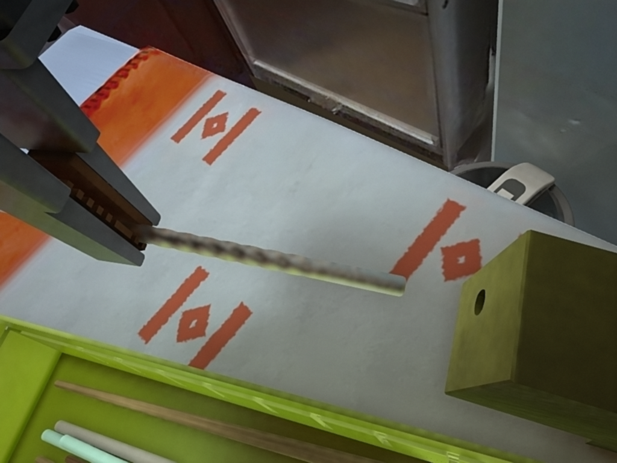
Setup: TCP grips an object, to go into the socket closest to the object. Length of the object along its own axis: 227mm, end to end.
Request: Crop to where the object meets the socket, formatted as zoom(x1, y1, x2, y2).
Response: zoom(280, 210, 490, 420)
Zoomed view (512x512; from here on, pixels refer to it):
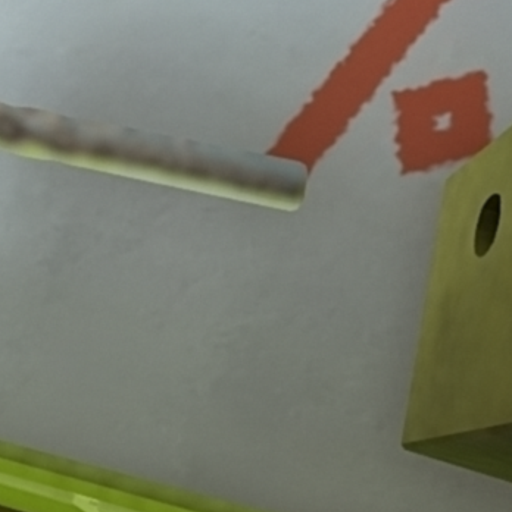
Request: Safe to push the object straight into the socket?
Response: Not yet. Swing the object's back end 4.5 degrees up in the image and 2.3 degrees towards the camera, pivoting on its leading end. Move the object 1.8 mm up in the image and 1.5 mm towards the camera. Then push it straight in.
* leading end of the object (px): (303, 188)
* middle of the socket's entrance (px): (487, 224)
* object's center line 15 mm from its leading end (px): (174, 161)
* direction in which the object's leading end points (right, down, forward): [0.97, 0.19, -0.12]
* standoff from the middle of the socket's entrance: 20.3 mm
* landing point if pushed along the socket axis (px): (479, 238)
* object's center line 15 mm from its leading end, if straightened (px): (177, 151)
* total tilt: 5.1 degrees
